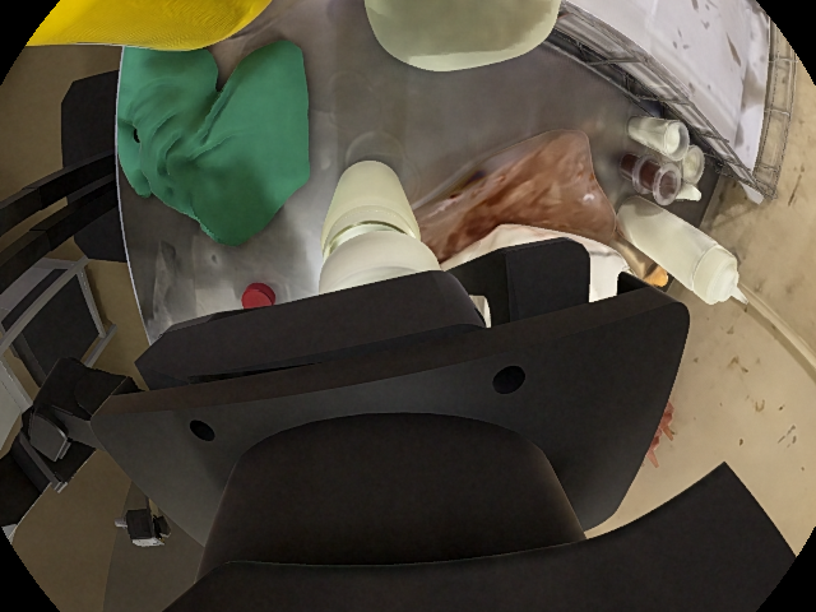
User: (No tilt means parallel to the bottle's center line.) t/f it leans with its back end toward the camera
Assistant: false
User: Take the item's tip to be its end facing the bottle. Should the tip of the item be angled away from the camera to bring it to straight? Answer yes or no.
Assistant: yes
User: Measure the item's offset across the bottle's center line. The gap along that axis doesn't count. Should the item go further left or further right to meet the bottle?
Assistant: left
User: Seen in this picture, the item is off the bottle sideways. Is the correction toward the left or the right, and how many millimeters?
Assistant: Toward the left, 4 mm
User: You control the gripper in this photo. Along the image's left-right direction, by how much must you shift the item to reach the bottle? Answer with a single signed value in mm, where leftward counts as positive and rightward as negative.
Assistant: +4 mm
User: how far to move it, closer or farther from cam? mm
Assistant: farther, 2 mm
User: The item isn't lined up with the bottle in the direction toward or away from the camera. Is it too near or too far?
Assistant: Too near
